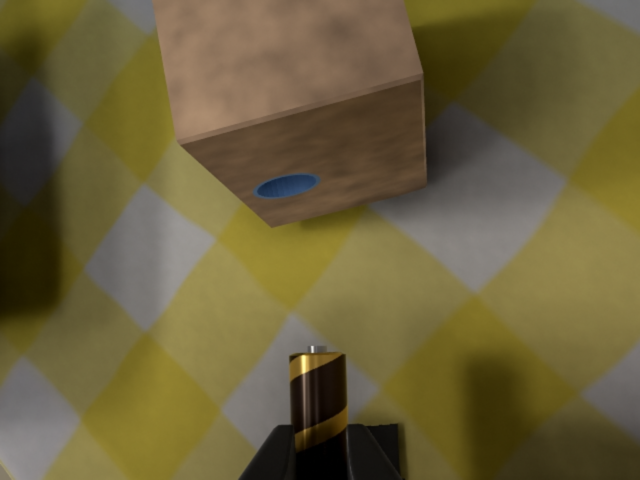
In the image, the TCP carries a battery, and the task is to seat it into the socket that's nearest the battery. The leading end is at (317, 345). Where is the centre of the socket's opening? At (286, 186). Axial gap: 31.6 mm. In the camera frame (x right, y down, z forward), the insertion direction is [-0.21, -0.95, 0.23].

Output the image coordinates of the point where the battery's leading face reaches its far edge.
(317, 345)

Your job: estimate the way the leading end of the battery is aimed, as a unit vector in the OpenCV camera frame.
[-0.03, -0.99, 0.16]

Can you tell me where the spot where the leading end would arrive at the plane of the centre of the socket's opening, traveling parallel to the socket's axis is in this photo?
(283, 184)

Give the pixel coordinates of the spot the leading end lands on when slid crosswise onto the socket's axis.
(320, 345)

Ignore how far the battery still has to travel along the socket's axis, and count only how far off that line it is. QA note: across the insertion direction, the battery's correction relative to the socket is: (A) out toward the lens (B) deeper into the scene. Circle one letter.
B

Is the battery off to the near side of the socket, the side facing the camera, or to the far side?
near

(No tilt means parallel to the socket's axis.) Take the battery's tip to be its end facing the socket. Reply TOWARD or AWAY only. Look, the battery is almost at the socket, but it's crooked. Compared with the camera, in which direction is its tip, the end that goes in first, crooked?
TOWARD

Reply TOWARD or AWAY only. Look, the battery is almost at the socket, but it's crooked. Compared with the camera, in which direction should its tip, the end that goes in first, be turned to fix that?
AWAY

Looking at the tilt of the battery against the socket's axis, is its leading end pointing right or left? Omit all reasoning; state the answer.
right
